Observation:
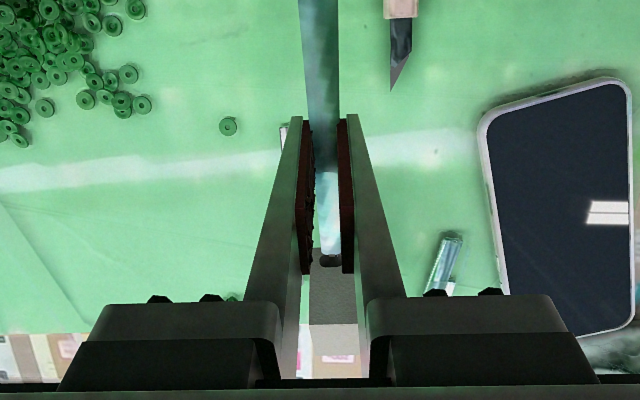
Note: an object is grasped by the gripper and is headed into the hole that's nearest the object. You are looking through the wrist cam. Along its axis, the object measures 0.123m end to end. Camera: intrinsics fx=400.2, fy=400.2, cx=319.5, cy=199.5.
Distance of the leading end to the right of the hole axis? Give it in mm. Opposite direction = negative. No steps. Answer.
0.5
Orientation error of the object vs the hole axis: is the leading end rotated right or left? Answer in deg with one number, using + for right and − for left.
-1
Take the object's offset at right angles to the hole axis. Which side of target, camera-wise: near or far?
Near.
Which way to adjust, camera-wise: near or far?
Far.
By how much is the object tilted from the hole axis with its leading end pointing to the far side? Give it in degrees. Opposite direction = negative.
0
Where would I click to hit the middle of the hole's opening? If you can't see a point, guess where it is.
(331, 260)
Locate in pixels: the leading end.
(331, 251)
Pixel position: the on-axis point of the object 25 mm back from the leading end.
(329, 219)
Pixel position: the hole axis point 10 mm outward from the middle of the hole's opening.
(330, 250)
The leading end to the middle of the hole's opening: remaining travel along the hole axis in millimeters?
13.8 mm
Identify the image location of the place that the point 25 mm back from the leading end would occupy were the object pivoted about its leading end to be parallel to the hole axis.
(329, 219)
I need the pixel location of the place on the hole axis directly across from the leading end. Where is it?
(330, 245)
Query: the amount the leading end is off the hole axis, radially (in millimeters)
2.7
